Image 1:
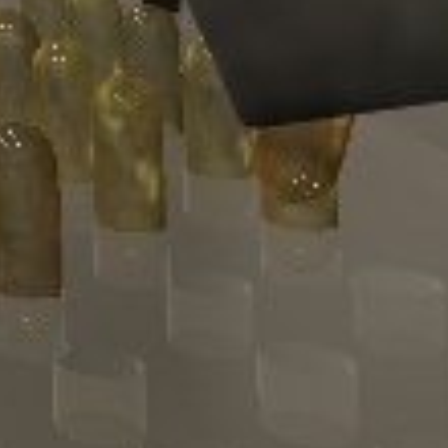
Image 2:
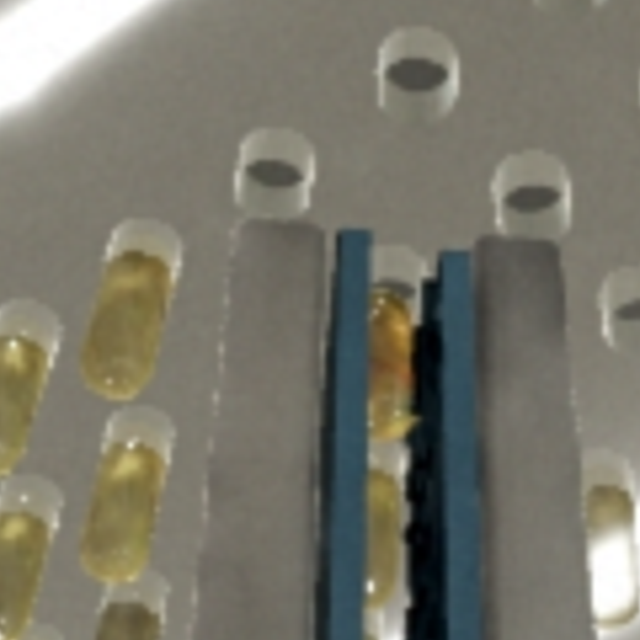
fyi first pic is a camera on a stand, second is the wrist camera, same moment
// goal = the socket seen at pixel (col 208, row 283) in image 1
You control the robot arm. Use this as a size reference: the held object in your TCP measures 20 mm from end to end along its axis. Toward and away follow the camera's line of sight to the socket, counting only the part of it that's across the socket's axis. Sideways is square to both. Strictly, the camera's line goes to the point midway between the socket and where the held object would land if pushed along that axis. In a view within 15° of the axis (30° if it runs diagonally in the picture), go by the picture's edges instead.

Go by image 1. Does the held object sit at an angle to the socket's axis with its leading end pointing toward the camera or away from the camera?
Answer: away

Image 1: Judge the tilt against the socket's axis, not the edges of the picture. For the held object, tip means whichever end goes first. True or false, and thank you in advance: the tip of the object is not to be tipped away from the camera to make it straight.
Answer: True

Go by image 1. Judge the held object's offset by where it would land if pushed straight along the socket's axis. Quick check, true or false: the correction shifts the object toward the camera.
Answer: False

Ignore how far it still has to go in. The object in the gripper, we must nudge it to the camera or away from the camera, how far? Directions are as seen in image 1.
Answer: Away from the camera, 1 mm.

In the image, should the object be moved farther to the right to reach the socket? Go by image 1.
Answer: No

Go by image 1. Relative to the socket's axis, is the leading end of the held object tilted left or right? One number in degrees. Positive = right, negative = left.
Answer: -13

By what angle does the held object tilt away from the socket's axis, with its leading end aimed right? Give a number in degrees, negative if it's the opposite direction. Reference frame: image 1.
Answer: -13
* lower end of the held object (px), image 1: (285, 198)
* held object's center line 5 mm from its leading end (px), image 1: (300, 145)
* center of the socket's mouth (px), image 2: (390, 309)
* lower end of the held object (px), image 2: (377, 312)
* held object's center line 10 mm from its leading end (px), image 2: (378, 362)
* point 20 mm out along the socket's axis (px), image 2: (381, 461)
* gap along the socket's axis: 8 mm
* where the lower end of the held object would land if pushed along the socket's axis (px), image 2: (381, 253)
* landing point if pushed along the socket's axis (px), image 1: (289, 296)
